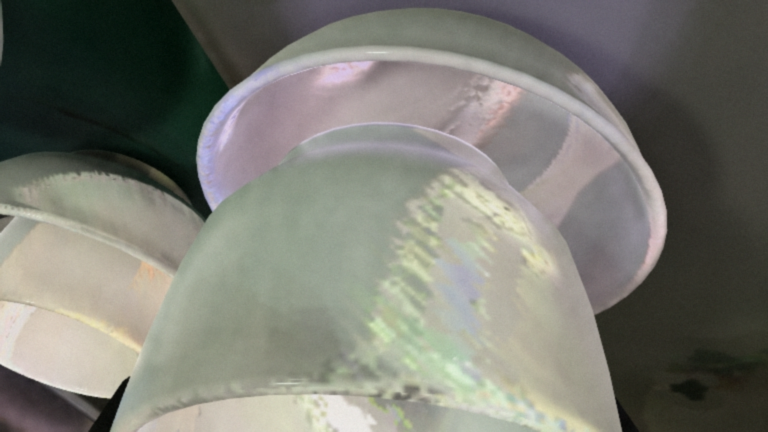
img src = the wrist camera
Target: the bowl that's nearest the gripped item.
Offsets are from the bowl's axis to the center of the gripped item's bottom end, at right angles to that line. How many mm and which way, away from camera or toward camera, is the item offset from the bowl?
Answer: 13.8 mm toward the camera.
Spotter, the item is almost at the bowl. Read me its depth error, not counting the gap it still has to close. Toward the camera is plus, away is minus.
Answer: +13.8 mm
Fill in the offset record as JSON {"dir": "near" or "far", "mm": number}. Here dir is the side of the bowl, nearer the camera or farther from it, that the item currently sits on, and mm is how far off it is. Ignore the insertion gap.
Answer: {"dir": "near", "mm": 13.8}
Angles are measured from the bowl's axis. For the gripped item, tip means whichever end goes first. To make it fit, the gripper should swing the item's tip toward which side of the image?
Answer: Right
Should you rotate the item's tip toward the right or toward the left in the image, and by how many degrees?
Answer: Toward the right, 7°
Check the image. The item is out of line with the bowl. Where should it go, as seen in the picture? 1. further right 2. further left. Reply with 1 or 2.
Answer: 1
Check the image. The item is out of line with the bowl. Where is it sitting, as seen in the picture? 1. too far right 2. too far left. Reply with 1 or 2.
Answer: 2
